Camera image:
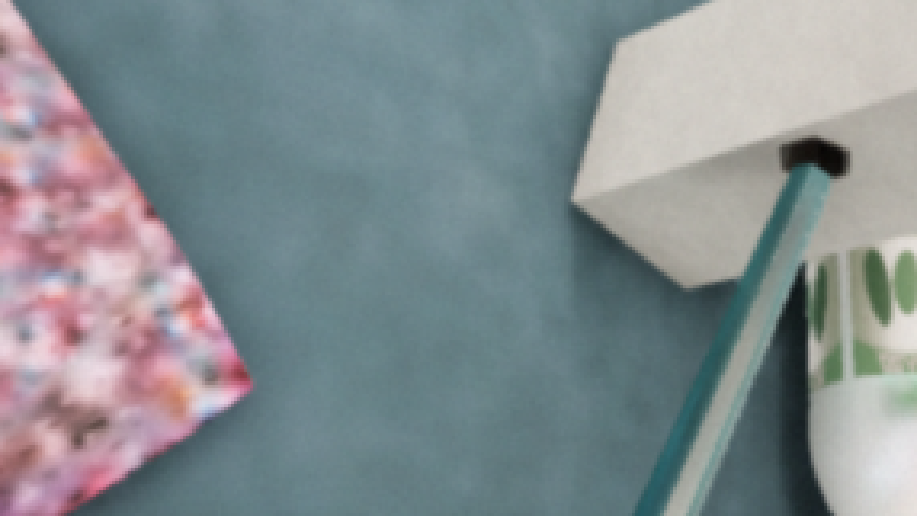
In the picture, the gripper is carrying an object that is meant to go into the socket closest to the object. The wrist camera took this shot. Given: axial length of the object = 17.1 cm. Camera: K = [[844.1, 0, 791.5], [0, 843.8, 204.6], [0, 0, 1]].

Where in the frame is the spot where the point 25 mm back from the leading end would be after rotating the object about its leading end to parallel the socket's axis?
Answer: (799,315)
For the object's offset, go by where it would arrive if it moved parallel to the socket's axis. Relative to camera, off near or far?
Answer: Near
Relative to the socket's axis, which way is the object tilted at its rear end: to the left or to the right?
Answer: left
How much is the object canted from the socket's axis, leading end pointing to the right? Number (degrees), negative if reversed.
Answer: 14
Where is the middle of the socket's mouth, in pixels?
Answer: (815,160)
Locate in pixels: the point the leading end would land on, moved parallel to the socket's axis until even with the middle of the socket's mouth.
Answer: (814,151)
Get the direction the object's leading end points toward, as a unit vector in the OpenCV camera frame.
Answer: [0.31, -0.71, 0.63]
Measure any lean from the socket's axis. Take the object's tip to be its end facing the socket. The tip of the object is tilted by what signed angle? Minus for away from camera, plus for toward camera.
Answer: -5°
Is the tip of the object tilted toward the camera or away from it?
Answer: away
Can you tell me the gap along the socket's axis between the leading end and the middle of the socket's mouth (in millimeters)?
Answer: 5.5
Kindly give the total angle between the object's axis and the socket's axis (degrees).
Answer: 15
